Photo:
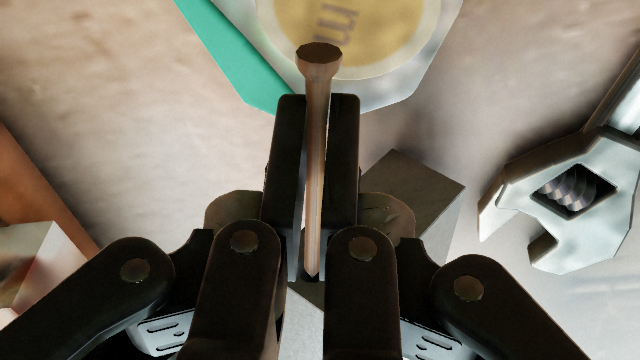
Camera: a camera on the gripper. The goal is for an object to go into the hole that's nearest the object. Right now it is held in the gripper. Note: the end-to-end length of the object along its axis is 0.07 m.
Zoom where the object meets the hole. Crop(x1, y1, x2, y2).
crop(200, 180, 360, 340)
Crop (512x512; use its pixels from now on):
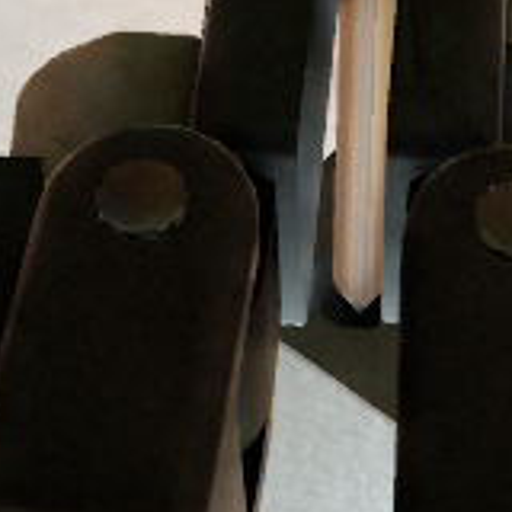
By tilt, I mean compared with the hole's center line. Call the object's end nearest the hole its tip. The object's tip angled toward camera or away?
toward
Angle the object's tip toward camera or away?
away
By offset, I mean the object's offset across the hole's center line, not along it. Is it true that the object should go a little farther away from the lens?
Yes
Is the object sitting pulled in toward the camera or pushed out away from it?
Pulled in toward the camera, 3.4 mm.
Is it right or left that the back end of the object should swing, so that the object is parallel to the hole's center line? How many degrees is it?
0°
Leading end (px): [358, 312]
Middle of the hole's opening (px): [359, 286]
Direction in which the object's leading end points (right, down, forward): [-0.03, 0.77, 0.63]
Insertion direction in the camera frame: [-0.02, 0.71, 0.70]
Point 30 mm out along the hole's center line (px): [365, 57]
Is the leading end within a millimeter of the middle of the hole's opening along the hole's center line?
Yes
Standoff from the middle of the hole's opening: 0.6 mm
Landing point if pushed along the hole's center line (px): [358, 316]
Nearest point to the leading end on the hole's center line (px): [359, 281]
